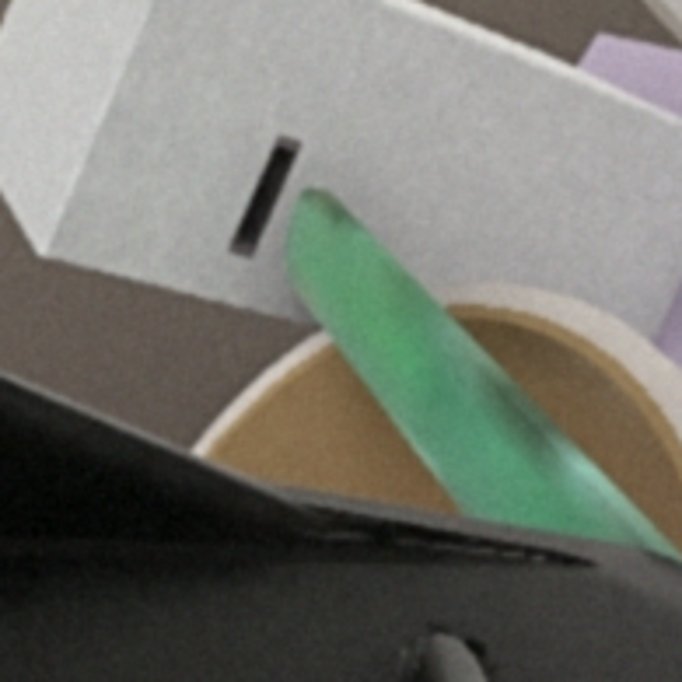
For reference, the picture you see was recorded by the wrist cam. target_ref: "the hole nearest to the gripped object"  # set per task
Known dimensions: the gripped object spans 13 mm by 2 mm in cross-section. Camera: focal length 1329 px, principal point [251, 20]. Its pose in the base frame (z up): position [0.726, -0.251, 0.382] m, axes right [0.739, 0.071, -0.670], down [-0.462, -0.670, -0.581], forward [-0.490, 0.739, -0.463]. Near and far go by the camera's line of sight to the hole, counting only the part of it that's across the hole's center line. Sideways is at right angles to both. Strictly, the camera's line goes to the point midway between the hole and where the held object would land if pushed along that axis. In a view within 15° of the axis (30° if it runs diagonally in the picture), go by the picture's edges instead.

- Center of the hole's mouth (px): [265, 196]
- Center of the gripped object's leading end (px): [297, 223]
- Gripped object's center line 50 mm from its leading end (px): [471, 428]
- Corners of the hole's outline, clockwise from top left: [276, 145], [296, 151], [254, 247], [233, 242]
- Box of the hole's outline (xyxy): [233, 145, 296, 247]
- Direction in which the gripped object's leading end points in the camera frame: [-0.29, -0.24, 0.93]
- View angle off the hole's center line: 32.9°
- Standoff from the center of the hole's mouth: 9 mm
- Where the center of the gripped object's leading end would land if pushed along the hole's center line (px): [268, 196]
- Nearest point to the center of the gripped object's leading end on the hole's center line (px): [293, 223]
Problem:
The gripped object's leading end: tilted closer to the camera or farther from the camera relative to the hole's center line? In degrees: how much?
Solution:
Farther, 5.2°
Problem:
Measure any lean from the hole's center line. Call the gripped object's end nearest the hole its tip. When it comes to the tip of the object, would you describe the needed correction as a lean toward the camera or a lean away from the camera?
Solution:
Toward
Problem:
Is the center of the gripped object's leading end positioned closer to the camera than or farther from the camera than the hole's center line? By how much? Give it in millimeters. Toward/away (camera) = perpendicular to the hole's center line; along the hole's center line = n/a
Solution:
0 mm
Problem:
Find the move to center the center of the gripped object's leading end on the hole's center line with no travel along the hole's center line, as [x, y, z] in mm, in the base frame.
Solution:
[-0.3, -0.2, 0.4]
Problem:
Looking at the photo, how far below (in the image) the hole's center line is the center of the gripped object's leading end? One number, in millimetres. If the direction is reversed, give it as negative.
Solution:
0
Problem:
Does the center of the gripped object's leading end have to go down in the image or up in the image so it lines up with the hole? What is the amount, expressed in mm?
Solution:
0 mm
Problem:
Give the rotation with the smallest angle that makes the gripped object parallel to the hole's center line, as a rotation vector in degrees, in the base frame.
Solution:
[4, 3, 3]
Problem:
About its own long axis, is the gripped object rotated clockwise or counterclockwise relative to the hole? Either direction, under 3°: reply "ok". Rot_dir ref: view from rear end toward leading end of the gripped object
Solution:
Counterclockwise
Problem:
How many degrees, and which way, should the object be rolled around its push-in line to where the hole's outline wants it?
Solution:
12.9° clockwise.
